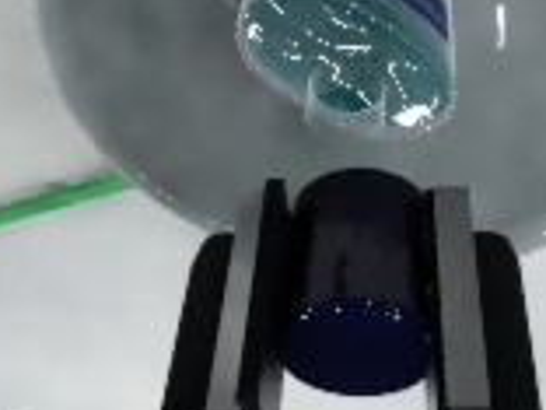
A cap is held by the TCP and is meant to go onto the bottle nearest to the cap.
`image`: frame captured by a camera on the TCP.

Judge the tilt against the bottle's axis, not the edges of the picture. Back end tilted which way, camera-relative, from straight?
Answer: Toward the camera.
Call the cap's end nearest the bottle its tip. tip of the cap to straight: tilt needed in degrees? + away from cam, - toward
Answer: -4°
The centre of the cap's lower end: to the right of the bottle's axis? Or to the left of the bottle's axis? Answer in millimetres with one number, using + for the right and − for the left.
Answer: 5
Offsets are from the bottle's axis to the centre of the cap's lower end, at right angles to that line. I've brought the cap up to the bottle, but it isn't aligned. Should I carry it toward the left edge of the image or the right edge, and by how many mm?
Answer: The left edge, 5 mm
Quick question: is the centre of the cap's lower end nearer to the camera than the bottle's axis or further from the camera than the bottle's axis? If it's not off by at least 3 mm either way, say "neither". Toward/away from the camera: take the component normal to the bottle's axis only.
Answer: neither
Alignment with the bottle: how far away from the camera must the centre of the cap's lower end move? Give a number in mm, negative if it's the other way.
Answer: 0
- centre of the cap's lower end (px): [362, 216]
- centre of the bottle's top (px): [346, 85]
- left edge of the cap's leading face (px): [292, 211]
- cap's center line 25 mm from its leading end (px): [357, 345]
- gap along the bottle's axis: 32 mm
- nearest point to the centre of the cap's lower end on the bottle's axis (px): [335, 213]
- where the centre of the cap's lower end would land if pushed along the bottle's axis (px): [369, 88]
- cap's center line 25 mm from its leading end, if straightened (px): [354, 351]
